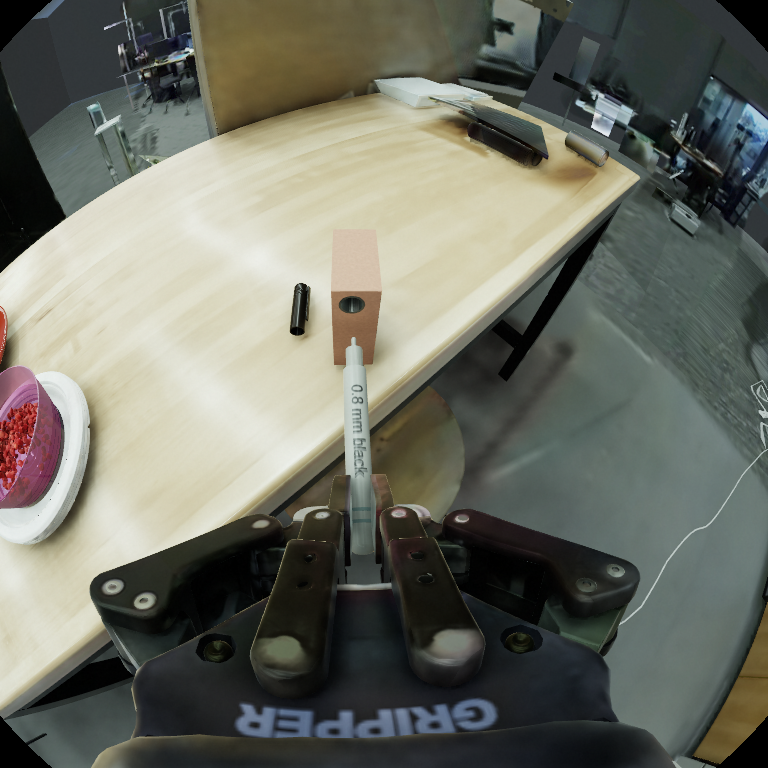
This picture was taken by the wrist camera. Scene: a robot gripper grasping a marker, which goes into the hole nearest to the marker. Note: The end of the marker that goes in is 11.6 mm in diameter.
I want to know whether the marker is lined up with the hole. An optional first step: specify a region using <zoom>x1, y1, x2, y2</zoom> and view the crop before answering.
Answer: <zoom>290, 250, 450, 410</zoom>
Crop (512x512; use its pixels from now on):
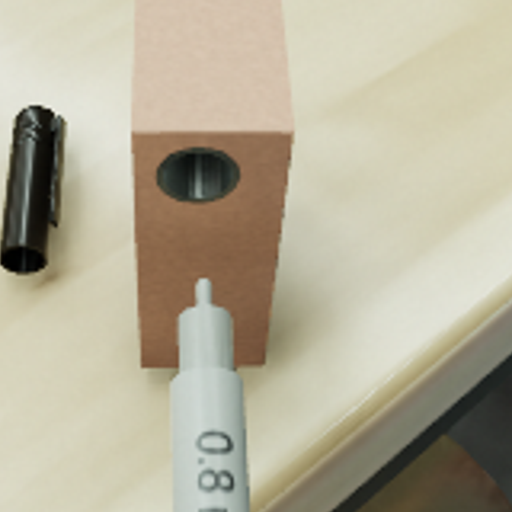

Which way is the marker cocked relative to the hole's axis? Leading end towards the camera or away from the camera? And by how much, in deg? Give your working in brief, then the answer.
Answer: Leading end at x=203, y=279
30 mm back along its center line: x=209, y=438
If it were straight, that would be at x=209, y=437
The difference has a component of 0.6 px away from the camera
At about 3.1 px/mm, that's 0.6 / 3.1 = 0.2 mm
Its back end leans asin(0.2 / 30) = 0° that way
Answer: 0°

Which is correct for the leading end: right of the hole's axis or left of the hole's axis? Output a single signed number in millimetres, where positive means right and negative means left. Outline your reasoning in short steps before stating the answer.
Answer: Leading end at x=203, y=279, hole at x=198, y=176
Gap along the axis ≈ 25.1 mm
Pushed straight in, it lands at x=200, y=168
Its miss has a component of 2.8 px right
Scale that way ≈ 5.52 px/mm
Offset = 2.8 / 5.52 = 0.5 mm
Answer: 0.5

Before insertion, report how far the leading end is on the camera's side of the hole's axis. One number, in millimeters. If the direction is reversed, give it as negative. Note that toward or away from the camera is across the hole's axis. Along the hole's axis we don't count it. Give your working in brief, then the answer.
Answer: Leading end at x=203, y=279, hole at x=198, y=176
Gap along the axis ≈ 25.1 mm
Pushed straight in, it lands at x=200, y=168
Its miss has a component of 7.4 px towards the camera
Scale that way ≈ 3.67 px/mm
Offset = 7.4 / 3.67 = 2.0 mm
Answer: 2.0

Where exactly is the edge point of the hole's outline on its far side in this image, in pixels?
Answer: x=198, y=198

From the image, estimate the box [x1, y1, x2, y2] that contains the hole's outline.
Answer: [163, 152, 232, 198]

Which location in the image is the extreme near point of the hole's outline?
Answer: x=197, y=152

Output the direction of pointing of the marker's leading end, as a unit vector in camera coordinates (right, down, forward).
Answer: [-0.07, -0.88, 0.47]

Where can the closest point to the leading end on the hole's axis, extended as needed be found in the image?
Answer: x=201, y=287
